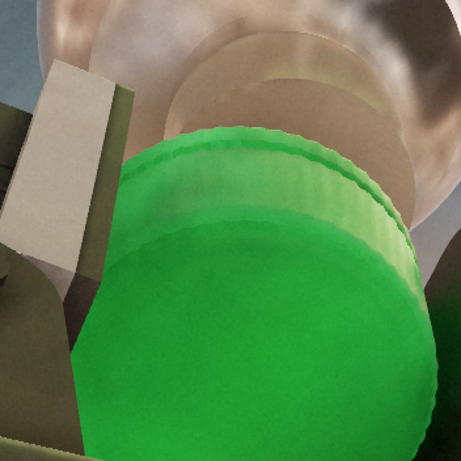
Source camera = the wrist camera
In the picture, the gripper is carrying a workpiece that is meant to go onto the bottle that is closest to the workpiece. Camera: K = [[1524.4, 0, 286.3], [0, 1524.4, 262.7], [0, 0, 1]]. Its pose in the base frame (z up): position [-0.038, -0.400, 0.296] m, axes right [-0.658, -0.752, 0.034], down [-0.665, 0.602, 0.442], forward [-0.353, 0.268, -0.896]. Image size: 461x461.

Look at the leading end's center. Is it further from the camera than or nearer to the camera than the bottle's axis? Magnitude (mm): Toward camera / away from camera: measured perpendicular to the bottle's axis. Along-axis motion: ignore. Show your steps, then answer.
Leading end at [238, 292], bottle at [287, 200]
Gap along the axis ≈ 23.5 mm
Pushed straight on, it lands at [237, 183]
Its miss has a component of 19.7 px nearer to the camera
Scale that way ≈ 9.25 px/mm
Offset = 19.7 / 9.25 = 2.1 mm
Final answer: Nearer, 2.1 mm
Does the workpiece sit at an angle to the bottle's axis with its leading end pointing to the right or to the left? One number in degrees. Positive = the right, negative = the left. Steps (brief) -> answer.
Leading end at [238, 292]
10 mm back along its center line: [240, 348]
If it were straight, that would be at [239, 350]
The difference has a component of 1.5 px to the right
At about 12.63 px/mm, that's 1.5 / 12.63 = 0.1 mm
Its back end leans asin(0.1 / 10) = 1° that way, so its leading end points to the left
Final answer: -1
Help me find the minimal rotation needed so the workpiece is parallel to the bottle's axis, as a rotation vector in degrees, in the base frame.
[-1, 0, 0]
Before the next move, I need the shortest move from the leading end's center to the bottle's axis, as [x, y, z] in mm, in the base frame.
[-4.7, -2.5, 0.0]
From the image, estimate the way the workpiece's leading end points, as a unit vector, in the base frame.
[0.00, 0.02, -1.00]
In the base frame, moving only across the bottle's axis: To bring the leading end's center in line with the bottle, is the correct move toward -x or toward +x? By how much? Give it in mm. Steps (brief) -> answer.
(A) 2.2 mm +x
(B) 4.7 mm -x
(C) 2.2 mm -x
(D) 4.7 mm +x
Move to the right ≈ 4.9 mm, along [-0.63, -0.78, 0.00]
Move further from the camera ≈ 2.1 mm, along [-0.78, 0.63, 0.00]
x: 4.9 × -0.63 + 2.1 × -0.78 = -4.7 mm
Final answer: B
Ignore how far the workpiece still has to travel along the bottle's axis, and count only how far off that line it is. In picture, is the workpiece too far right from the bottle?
No
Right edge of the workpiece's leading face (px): [418, 282]
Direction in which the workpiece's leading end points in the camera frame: [-0.05, -0.43, 0.90]
